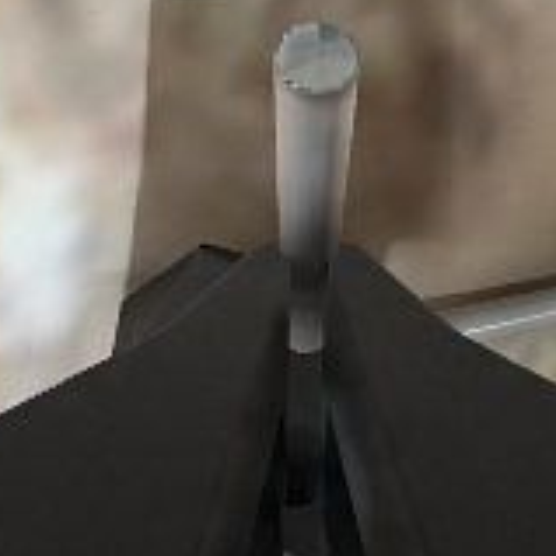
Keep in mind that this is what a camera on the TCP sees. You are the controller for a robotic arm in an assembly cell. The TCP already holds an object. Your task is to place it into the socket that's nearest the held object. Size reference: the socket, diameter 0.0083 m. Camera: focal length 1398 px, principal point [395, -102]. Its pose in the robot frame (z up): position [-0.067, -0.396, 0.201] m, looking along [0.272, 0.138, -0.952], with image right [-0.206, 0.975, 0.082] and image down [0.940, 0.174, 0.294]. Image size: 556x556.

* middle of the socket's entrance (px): [291, 465]
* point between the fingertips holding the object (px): [306, 309]
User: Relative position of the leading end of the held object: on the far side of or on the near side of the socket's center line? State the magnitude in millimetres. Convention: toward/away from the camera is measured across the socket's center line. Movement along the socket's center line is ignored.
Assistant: far side, 4 mm
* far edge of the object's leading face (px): [310, 307]
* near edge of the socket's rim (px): [283, 506]
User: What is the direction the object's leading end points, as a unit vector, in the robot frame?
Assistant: [0.84, 0.15, -0.52]
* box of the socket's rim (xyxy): [250, 424, 332, 507]
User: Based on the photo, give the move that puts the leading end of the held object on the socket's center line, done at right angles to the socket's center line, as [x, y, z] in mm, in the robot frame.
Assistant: [1.8, 0.6, 3.6]
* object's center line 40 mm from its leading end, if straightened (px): [354, 59]
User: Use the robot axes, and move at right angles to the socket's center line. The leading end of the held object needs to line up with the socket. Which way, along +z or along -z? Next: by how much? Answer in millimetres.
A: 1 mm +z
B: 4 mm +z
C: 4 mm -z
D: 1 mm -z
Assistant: B
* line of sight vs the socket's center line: 24°
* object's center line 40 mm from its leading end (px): [315, 87]
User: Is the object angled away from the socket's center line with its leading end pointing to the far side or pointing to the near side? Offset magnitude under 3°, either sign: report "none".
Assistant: far side
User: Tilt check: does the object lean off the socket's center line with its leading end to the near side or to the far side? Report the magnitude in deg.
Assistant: far side, 4°
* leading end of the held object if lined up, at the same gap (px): [309, 371]
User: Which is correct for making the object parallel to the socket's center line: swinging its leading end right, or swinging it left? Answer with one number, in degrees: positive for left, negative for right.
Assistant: 3
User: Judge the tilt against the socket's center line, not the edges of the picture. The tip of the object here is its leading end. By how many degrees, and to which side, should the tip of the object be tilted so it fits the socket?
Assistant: 3° to the left
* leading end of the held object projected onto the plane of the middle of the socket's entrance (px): [288, 425]
